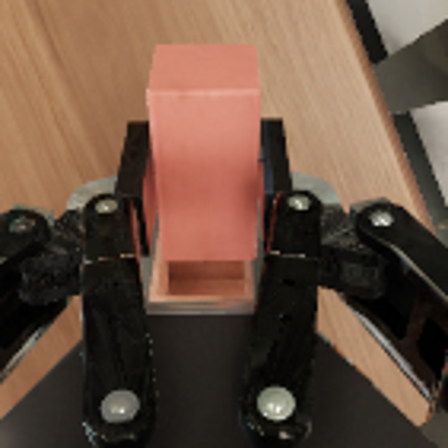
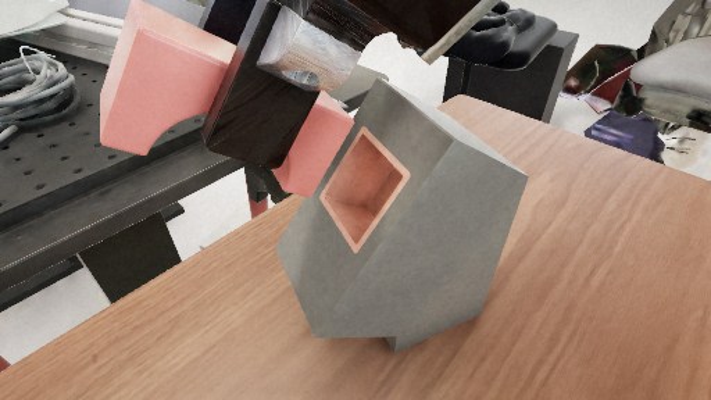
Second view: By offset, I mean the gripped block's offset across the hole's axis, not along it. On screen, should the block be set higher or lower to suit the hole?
lower
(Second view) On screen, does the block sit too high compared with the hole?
Yes
